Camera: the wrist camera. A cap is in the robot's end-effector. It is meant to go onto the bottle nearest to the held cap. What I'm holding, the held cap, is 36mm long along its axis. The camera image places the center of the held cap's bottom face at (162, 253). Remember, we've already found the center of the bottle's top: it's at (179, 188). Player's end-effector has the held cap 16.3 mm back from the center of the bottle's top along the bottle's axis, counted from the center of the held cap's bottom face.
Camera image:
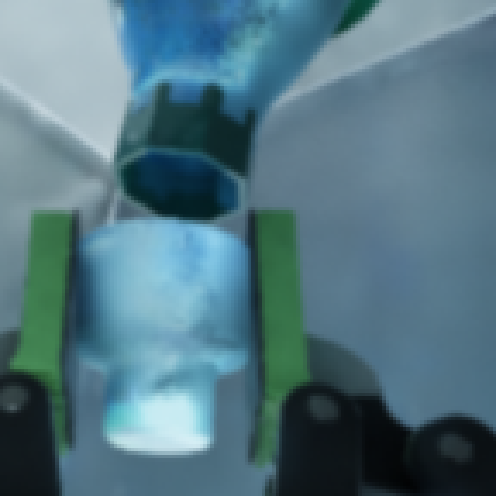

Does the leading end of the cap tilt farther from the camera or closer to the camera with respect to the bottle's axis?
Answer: closer
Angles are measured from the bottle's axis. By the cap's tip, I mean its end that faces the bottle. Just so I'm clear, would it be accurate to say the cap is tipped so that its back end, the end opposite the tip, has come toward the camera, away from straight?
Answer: No
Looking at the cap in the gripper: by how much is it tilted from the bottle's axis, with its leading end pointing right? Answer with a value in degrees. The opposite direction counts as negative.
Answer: -10
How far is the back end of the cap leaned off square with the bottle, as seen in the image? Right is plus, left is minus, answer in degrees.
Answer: 10°
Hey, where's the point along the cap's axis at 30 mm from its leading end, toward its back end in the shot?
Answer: (158, 410)
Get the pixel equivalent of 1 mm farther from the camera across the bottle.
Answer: 2.6
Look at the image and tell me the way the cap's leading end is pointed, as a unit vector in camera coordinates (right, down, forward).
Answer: [0.06, -0.87, 0.50]
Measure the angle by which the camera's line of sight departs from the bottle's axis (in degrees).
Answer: 58°
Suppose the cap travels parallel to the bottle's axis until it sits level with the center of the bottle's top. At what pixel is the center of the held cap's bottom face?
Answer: (177, 183)
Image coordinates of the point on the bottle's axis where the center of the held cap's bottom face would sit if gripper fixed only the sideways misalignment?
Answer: (164, 257)
